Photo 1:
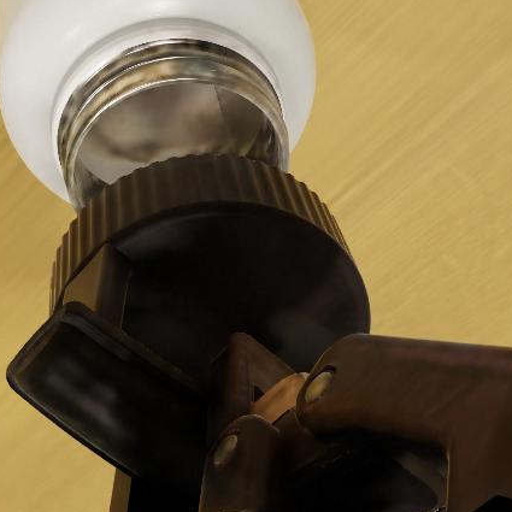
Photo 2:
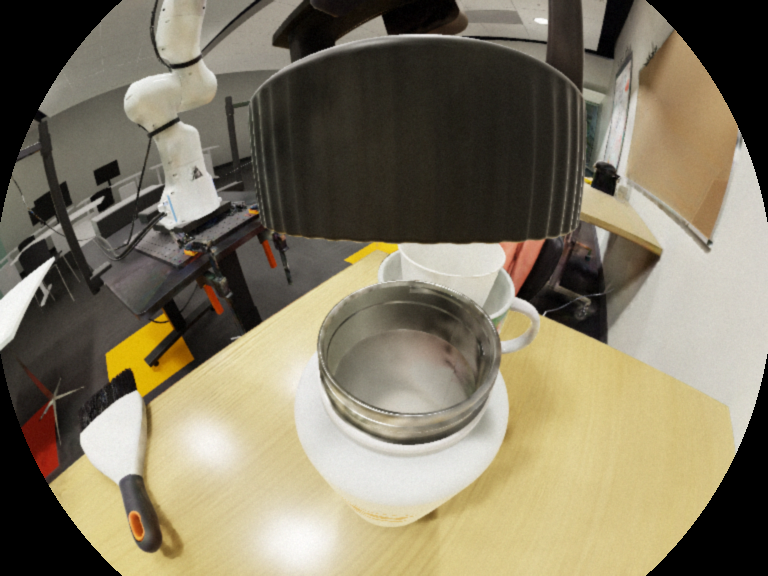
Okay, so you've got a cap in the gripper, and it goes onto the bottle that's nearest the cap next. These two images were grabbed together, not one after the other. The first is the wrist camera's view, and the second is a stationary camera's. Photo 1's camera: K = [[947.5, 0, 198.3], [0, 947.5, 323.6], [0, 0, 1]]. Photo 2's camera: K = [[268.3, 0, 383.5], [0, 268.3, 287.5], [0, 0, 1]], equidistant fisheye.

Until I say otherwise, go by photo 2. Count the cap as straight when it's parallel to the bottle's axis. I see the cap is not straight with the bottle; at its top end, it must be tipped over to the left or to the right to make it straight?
It must be tipped to the right.
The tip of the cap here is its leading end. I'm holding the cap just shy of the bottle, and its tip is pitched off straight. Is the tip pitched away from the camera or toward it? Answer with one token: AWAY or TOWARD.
TOWARD
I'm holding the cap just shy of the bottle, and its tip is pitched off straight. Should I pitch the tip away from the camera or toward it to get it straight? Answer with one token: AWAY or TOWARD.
AWAY
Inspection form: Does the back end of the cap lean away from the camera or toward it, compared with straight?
The back end leans 10° away from the camera.
